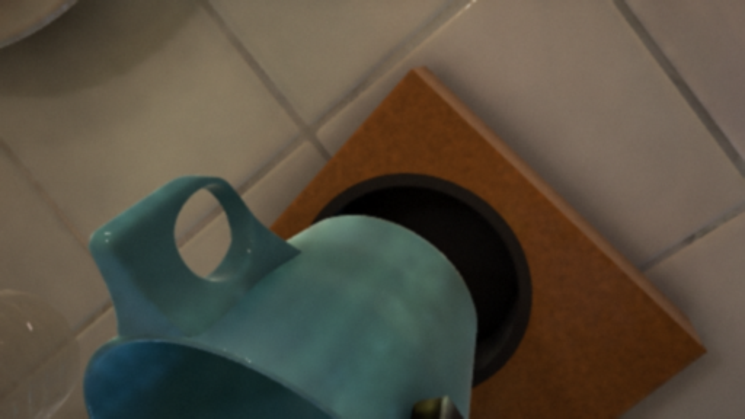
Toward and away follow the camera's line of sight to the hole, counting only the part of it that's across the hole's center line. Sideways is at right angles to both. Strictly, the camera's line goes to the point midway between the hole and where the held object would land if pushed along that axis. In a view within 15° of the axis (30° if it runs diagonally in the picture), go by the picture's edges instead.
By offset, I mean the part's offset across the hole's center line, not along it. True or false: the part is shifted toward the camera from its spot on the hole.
True
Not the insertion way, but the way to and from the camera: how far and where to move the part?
4 mm farther from the camera
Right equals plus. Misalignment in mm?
-7 mm
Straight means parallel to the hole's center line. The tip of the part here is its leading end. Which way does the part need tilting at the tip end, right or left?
Left
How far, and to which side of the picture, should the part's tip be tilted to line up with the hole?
2.2° to the left
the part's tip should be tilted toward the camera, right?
no
